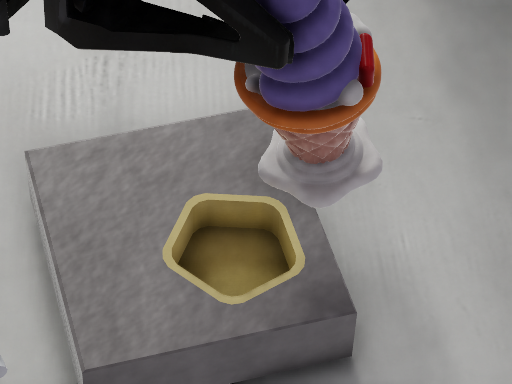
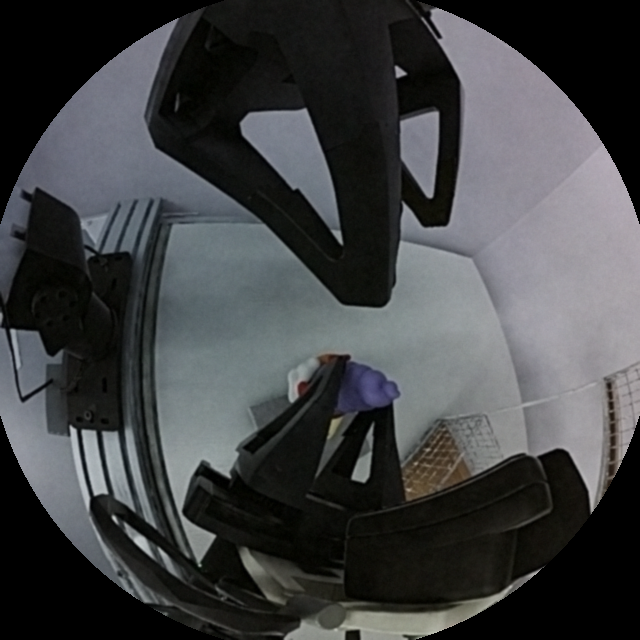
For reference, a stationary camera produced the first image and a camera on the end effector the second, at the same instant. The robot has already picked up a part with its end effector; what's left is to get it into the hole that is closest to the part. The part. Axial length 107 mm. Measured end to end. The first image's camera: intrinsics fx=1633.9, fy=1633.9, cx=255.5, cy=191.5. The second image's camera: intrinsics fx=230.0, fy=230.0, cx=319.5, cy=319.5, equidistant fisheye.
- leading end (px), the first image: (320, 160)
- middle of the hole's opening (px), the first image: (234, 244)
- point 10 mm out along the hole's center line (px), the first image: (234, 226)
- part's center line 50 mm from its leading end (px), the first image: (308, 56)
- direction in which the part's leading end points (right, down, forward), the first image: [0.11, 0.65, 0.76]
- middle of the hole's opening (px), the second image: (319, 416)
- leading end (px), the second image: (309, 385)
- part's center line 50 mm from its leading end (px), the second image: (331, 385)
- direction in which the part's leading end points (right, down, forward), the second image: [-0.35, 0.26, 0.90]
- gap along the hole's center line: 27.1 mm
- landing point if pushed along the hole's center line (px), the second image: (301, 389)
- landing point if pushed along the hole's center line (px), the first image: (316, 210)
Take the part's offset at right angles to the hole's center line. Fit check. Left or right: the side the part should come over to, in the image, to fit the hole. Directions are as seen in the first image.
Left
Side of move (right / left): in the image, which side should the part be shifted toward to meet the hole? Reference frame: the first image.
Left
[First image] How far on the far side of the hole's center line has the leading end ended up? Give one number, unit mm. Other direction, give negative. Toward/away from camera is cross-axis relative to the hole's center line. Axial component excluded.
17.2
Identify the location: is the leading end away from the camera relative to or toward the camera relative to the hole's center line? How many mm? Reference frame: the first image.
away, 17.2 mm
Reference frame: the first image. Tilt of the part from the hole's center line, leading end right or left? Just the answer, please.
right
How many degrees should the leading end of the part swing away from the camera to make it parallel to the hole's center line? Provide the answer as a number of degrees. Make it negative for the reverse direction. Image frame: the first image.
0
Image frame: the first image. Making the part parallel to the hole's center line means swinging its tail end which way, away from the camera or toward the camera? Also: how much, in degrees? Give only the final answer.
0 degrees
